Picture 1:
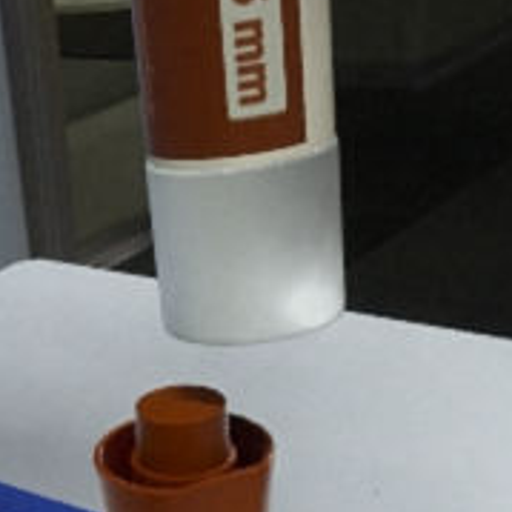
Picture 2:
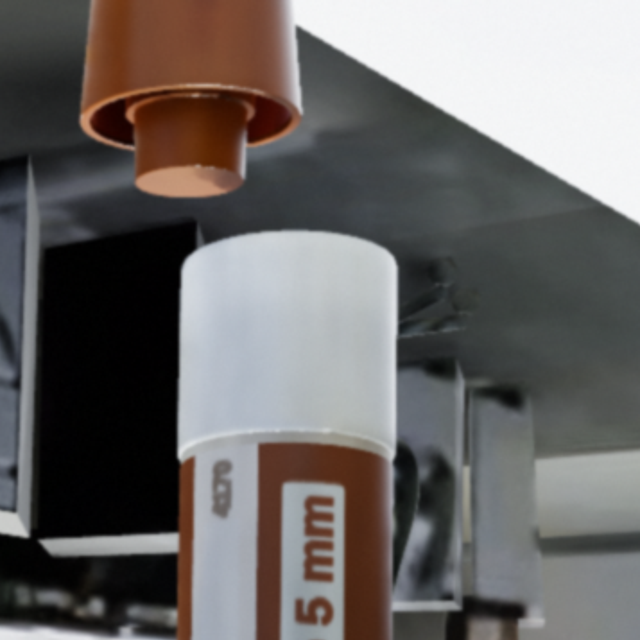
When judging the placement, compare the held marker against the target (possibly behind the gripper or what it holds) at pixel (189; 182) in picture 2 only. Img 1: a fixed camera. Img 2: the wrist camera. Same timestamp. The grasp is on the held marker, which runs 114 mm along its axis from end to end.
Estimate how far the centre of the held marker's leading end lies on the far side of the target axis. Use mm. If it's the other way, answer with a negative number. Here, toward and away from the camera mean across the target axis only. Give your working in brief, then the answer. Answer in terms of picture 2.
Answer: Picture 2: leading end at (288, 266), target at (189, 182)
Picture 1: leading end at (252, 316), target at (180, 403)
Let g be the gap along the axis, d the offset away from picture 2's camera, and s the offset to the right in picture 2
s ≈ 8.3 mm
In picture 2 it looks 7.0 mm out along the axis: 0.96 g + 0.28 d - 0.01 s = 7.0
In picture 1 it looks 8.1 mm out along the axis: 0.9 g - 0.4 d + 0.17 s = 8.1
Solving: g = 7.4 mm, d = -0.1 mm
=> -0.1

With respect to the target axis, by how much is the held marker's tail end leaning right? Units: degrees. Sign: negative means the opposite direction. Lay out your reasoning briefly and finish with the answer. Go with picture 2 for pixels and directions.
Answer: Leading end at (288, 266)
20 mm back along its center line: (285, 499)
If it were straight, that would be at (286, 503)
The difference has a component of 2.1 px left
At about 12.18 px/mm, that's 2.1 / 12.18 = 0.2 mm
Its tail end leans asin(0.2 / 20) = 1° that way, so its leading end points right
=> -1

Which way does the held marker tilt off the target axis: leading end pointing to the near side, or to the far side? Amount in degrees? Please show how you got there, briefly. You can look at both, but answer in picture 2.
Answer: Leading end at (288, 266)
20 mm back along its center line: (285, 499)
If it were straight, that would be at (286, 503)
The difference has a component of 3.1 px to the near side
At about 1.63 px/mm, that's 3.1 / 1.63 = 1.9 mm
Its tail end leans asin(1.9 / 20) = 5° that way, so its leading end points to the far side
=> far side, 5°
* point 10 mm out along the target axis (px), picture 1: (175, 311)
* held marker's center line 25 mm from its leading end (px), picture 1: (233, 54)
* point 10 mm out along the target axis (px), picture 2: (188, 299)
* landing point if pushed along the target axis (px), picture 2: (288, 179)
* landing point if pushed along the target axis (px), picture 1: (254, 384)

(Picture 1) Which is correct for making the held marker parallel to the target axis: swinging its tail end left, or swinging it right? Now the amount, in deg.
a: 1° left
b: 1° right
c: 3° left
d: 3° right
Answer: d

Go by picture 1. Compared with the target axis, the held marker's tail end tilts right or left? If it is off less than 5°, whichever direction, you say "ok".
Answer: ok
